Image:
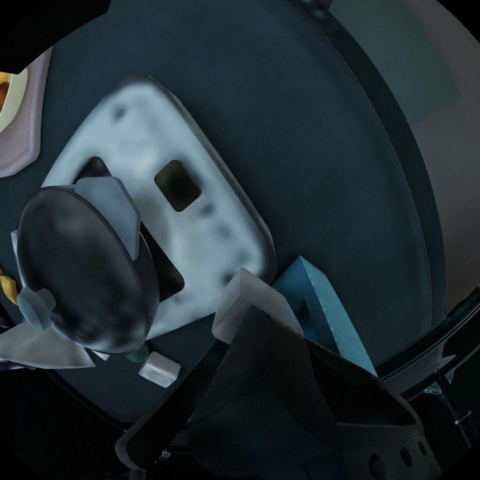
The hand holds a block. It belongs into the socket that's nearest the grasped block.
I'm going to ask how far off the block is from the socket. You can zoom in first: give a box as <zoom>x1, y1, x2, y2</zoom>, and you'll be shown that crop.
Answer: <zoom>180, 270, 350, 440</zoom>
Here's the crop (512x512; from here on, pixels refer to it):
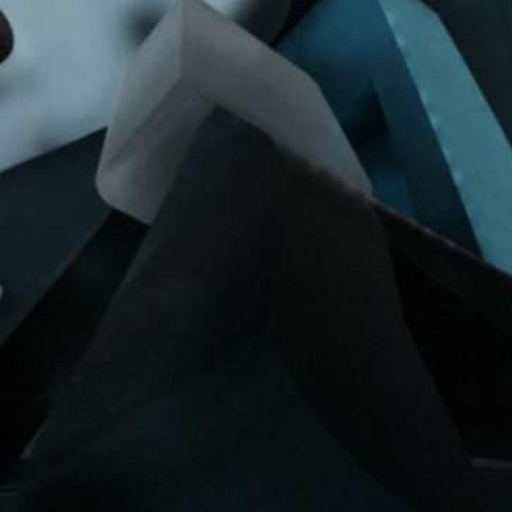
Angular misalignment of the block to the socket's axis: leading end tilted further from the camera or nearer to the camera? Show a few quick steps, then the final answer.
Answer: Leading end at [303, 172]
30 mm back along its center line: [170, 93]
If it were straight, that would be at [169, 92]
The difference has a component of 1.9 px nearer to the camera
At about 1.73 px/mm, that's 1.9 / 1.73 = 1.1 mm
Its back end leans asin(1.1 / 30) = 2° that way, so its leading end points further from the camera
So: Further
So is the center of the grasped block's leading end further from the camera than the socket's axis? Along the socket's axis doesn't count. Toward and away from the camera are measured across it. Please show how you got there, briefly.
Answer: Leading end at [303, 172], socket at [346, 185]
Gap along the axis ≈ 8.5 mm
Pushed straight in, it lands at [337, 191]
Its miss has a component of 5.5 px further from the camera
Scale that way ≈ 2.93 px/mm
Offset = 5.5 / 2.93 = 1.9 mm
So: Yes
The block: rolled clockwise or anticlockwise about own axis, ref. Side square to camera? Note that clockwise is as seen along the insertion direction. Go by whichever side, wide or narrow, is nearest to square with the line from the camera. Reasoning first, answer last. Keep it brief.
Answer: Across its leading end, its midline runs from [265, 212] to [343, 129]
Square to the camera, that would run from [272, 223] to [334, 121]
So it's rolled about 23° clockwise
So: Clockwise
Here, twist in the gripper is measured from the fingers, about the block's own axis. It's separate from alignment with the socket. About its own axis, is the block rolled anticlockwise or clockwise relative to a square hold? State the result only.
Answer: Anticlockwise
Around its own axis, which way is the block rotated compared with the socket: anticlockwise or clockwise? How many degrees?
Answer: 10° anticlockwise
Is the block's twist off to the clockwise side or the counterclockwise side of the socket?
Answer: counterclockwise
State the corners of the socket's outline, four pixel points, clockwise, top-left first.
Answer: [294, 148], [371, 75], [421, 237], [312, 314]
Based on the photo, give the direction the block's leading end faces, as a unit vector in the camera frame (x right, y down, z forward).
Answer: [0.80, 0.58, 0.18]
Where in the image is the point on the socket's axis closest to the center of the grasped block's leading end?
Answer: [313, 166]
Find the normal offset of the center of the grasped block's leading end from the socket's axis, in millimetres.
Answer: 2.6
